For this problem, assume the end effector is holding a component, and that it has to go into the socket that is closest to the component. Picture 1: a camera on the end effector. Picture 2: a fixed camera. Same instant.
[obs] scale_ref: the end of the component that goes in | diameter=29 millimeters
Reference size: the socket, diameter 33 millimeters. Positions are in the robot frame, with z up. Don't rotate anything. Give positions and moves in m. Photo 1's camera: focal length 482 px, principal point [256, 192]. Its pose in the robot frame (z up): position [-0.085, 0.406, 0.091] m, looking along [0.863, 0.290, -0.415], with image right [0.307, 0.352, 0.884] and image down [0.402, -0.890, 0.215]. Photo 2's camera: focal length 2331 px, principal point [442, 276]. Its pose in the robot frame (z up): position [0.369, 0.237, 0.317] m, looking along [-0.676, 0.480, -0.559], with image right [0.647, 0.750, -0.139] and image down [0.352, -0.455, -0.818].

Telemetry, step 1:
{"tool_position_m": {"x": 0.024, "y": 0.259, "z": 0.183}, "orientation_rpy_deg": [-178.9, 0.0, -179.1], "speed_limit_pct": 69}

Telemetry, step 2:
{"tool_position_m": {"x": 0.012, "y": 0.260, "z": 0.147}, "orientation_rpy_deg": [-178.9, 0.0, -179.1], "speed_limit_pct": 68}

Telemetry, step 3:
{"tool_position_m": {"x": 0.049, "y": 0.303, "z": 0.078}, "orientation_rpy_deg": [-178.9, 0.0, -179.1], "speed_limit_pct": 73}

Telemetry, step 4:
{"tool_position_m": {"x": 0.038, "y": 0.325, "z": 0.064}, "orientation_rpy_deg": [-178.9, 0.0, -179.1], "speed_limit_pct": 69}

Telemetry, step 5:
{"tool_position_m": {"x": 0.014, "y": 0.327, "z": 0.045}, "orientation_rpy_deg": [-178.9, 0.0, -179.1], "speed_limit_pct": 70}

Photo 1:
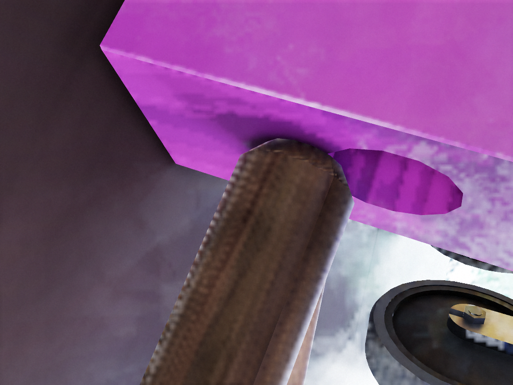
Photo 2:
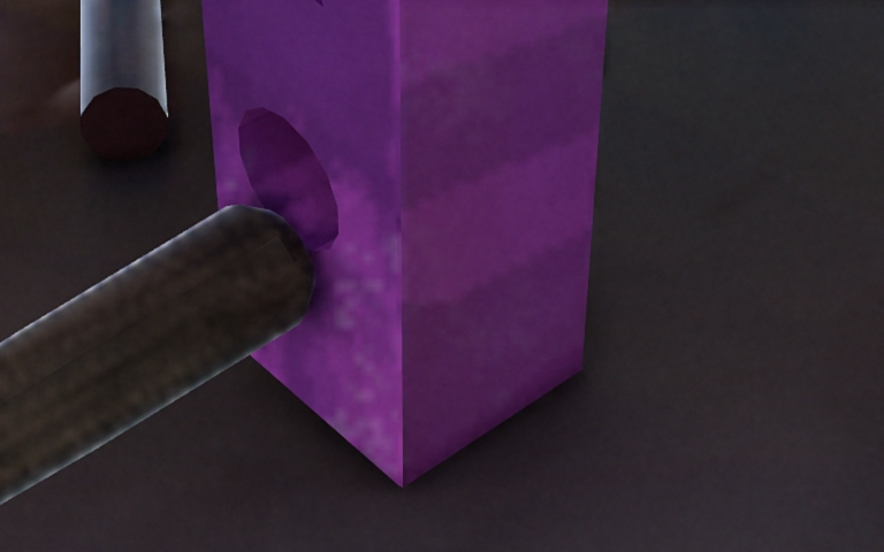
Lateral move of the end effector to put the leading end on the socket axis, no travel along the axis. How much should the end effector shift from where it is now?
{"x": 0.006, "y": 0.000, "z": 0.020}
